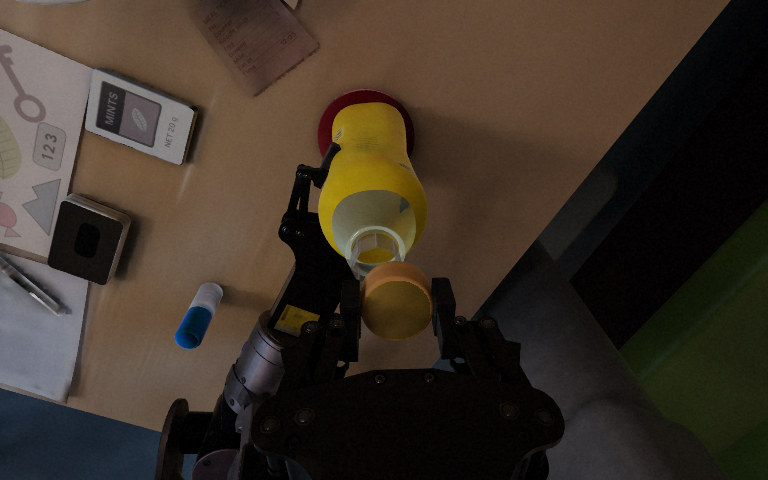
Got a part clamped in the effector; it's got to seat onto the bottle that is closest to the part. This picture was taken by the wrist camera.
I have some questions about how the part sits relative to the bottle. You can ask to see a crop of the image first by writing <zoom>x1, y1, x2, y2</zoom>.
<zoom>340, 190, 480, 330</zoom>
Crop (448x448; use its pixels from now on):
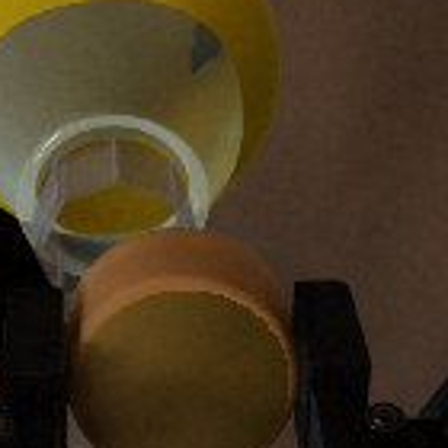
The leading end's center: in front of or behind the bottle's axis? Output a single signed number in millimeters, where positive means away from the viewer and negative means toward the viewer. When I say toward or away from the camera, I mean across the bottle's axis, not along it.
-3
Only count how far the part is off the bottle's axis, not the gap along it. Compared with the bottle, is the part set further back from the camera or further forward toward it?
Further forward
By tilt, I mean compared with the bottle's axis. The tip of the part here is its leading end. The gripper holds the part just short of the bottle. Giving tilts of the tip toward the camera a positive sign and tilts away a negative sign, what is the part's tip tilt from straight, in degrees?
-11°
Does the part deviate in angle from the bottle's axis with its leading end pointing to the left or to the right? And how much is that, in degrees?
Right, 1 deg
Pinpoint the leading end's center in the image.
[177, 329]
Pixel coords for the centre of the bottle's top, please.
[116, 247]
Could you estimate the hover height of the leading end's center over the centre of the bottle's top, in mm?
26 mm
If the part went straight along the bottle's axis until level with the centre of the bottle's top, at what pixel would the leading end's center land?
[165, 227]
